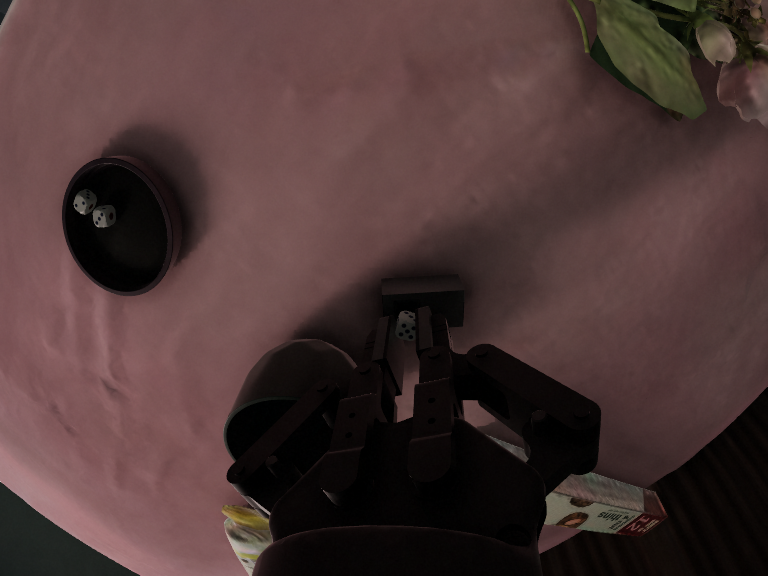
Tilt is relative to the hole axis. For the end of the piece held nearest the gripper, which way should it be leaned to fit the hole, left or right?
right

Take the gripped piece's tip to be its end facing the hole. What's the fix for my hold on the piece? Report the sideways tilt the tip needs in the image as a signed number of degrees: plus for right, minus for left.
-6°

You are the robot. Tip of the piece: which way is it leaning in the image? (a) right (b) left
a

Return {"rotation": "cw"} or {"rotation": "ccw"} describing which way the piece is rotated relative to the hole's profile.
{"rotation": "cw"}

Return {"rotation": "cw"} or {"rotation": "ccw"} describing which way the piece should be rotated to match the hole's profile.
{"rotation": "ccw"}

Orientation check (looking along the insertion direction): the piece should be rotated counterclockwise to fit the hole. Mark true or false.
True

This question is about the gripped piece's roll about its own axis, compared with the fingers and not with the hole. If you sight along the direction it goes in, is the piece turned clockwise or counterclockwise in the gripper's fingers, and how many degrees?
Clockwise, 33 degrees
